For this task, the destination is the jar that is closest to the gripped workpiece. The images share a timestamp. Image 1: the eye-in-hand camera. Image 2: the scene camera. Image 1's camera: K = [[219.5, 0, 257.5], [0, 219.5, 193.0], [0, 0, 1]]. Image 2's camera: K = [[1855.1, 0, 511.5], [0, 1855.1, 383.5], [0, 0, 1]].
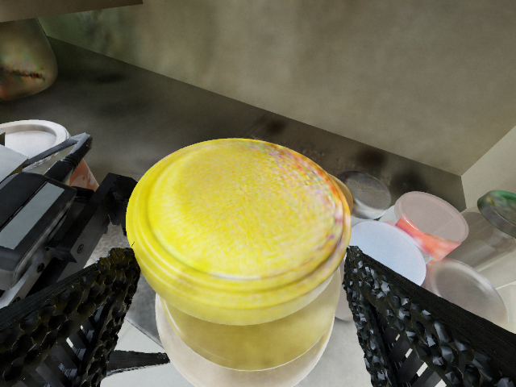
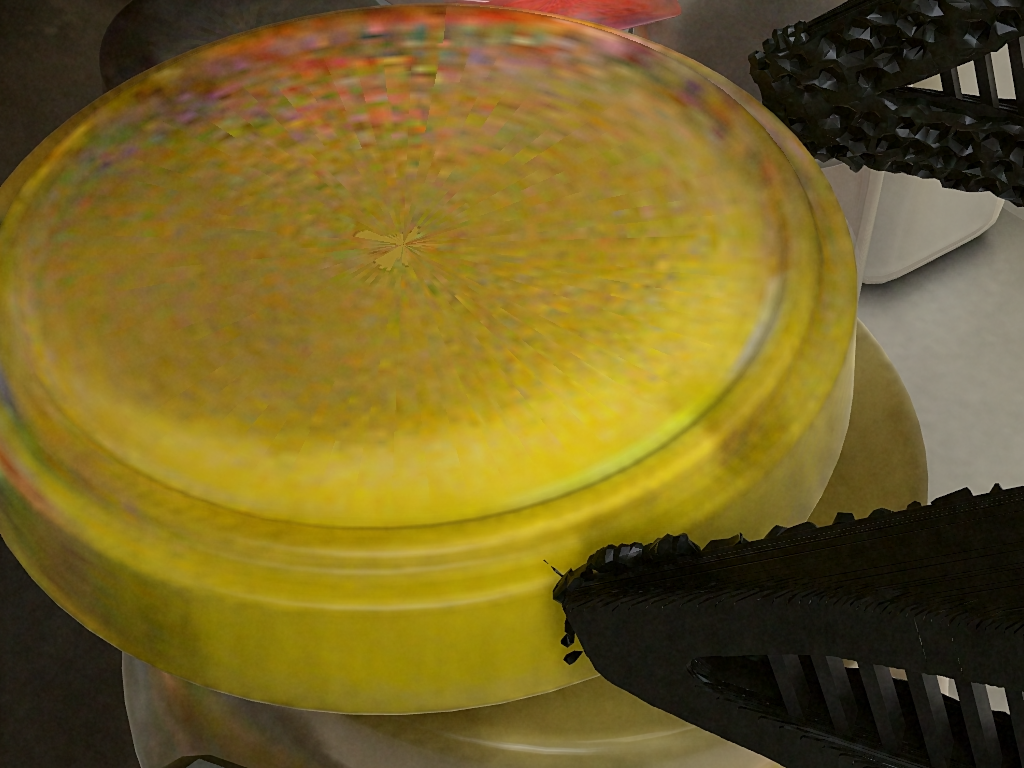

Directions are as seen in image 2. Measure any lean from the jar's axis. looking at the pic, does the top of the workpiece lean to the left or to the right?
left
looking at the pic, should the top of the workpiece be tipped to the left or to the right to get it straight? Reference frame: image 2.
right
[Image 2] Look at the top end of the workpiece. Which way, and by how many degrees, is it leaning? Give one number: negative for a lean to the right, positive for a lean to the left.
+3°
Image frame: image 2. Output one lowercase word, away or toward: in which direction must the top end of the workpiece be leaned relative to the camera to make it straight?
toward
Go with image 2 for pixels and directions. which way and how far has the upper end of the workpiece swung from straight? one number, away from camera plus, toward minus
+2°
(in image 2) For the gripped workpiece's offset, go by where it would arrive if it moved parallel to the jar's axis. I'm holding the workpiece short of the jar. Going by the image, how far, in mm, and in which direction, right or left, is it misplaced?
18.0 mm, left
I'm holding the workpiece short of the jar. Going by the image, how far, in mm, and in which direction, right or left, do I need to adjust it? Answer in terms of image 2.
18.0 mm, right
